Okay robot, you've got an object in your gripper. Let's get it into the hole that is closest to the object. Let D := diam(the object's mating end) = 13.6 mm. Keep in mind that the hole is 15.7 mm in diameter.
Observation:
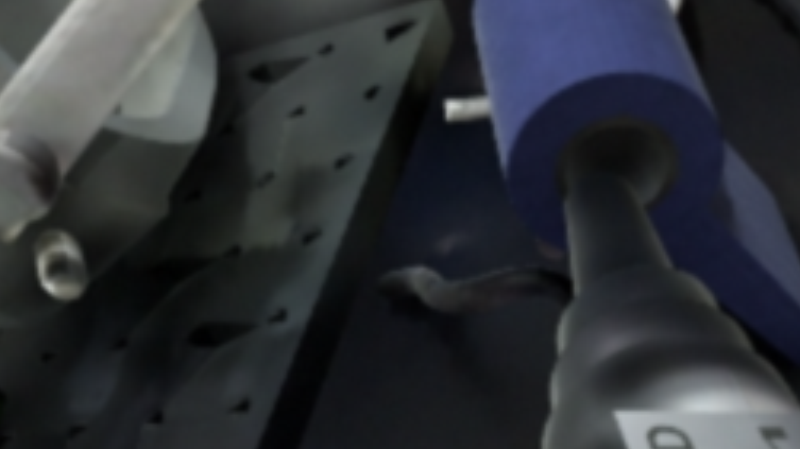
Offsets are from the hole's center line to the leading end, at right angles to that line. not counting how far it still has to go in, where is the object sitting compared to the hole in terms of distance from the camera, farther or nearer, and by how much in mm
nearer, 7.3 mm
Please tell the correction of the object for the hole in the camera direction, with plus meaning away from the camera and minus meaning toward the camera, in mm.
+7.3 mm
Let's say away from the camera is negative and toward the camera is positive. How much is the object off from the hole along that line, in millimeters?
+7.3 mm
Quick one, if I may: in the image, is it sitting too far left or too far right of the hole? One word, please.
left
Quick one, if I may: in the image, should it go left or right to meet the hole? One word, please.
right
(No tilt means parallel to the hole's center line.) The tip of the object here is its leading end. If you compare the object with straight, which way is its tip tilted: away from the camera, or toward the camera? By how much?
Away from the camera, 4.1 degrees
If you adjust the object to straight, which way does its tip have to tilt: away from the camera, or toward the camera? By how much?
Toward the camera, 4.1 degrees
